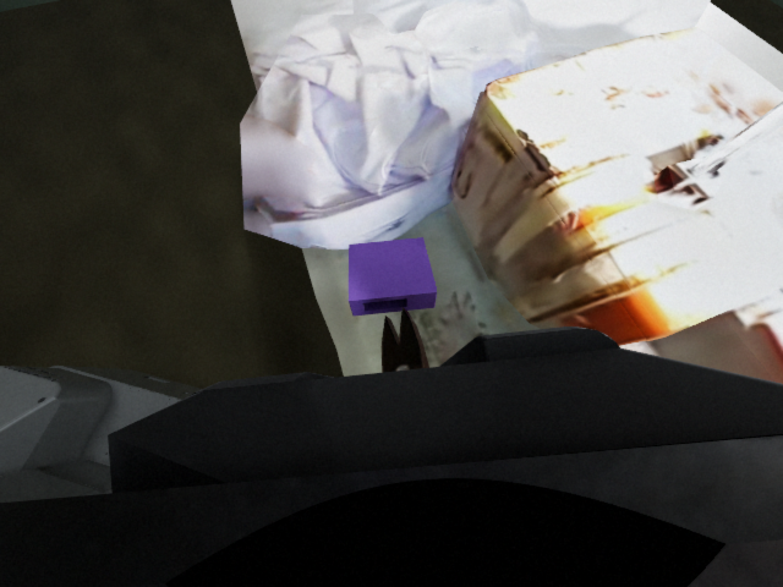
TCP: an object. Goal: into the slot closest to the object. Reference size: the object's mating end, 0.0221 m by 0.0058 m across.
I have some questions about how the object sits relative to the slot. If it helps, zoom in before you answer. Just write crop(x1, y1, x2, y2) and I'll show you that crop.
crop(330, 280, 460, 410)
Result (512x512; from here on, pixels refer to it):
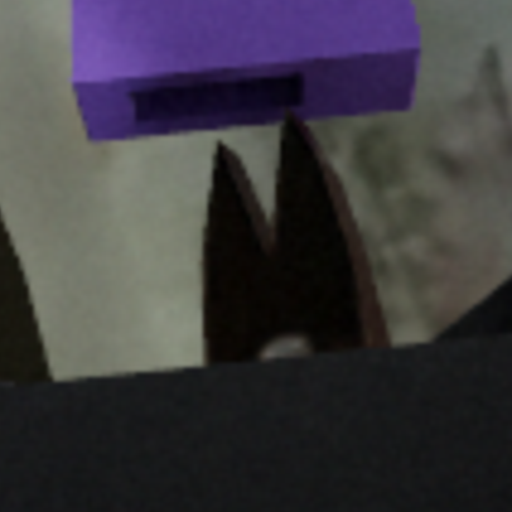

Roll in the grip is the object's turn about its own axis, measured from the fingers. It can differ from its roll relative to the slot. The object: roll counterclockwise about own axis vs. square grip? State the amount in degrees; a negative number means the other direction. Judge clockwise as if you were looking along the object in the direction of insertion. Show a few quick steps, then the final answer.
Across its leading end, its midline runs from [226, 146] to [298, 113]
Square in the fingers, that would run from [219, 136] to [304, 124]
So it's rolled about 27° counterclockwise
So: 27

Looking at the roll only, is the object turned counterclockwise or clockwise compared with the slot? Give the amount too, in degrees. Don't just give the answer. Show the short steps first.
Across its leading end, its midline runs from [226, 146] to [298, 113]
Matched to the slot, that would run from [219, 134] to [304, 125]
So it's rolled about 30° counterclockwise
So: counterclockwise, 30 degrees

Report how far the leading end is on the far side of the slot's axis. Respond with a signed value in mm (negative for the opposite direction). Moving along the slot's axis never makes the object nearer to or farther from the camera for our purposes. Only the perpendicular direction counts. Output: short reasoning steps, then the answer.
Leading end at [262, 130], slot at [217, 98]
Gap along the axis ≈ 3.7 mm
Pushed straight in, it lands at [259, 107]
Its miss has a component of 14.1 px away from the camera
Scale that way ≈ 4.13 px/mm
Offset = 14.1 / 4.13 = 3.4 mm
So: 3.4
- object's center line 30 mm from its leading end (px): [290, 337]
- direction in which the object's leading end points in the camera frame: [-0.10, -0.78, 0.62]
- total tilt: 0 degrees
